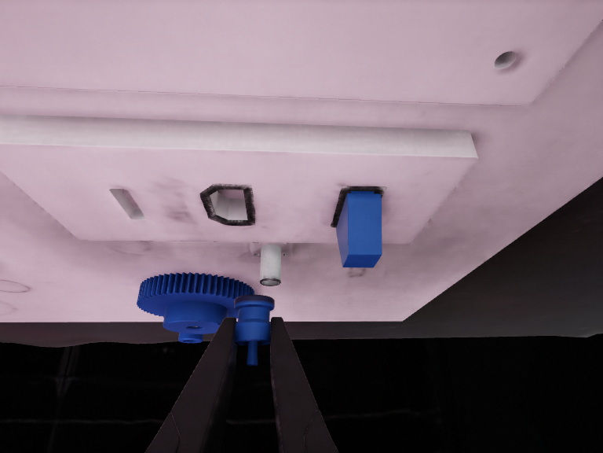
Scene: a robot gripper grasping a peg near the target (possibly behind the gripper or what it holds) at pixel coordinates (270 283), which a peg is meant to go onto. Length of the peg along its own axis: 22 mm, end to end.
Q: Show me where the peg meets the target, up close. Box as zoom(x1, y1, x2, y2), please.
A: zoom(180, 230, 350, 400)
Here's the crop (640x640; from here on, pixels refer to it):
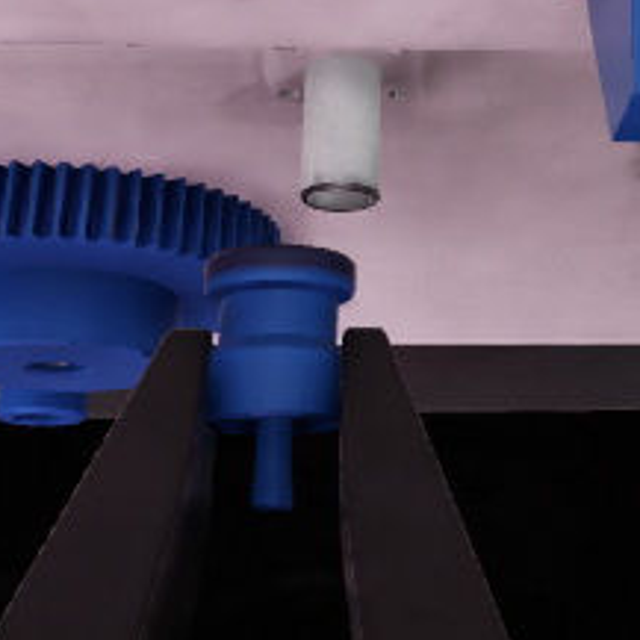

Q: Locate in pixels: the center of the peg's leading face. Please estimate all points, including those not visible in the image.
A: (281, 262)

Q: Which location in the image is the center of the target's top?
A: (339, 200)

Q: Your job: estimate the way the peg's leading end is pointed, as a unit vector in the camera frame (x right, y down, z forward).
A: [-0.02, -0.90, 0.43]

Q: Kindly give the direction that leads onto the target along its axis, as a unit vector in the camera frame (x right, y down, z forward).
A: [-0.02, -0.88, 0.47]

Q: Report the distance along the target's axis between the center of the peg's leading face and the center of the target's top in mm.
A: 9.2 mm

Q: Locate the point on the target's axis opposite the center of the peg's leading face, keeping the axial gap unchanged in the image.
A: (337, 286)

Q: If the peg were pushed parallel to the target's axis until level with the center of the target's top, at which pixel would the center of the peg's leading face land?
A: (285, 171)

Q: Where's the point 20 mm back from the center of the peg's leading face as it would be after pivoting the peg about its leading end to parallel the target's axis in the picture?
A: (271, 483)

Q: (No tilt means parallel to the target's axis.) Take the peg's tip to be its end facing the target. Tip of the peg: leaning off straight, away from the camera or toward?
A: Toward

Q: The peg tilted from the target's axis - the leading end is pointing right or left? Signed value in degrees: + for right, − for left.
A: 0

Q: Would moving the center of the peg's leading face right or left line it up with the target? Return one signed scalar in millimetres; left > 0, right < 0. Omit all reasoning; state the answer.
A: -5.6

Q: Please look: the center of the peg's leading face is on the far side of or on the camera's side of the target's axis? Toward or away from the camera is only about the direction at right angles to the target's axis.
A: camera's side

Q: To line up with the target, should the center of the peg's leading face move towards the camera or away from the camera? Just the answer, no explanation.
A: away
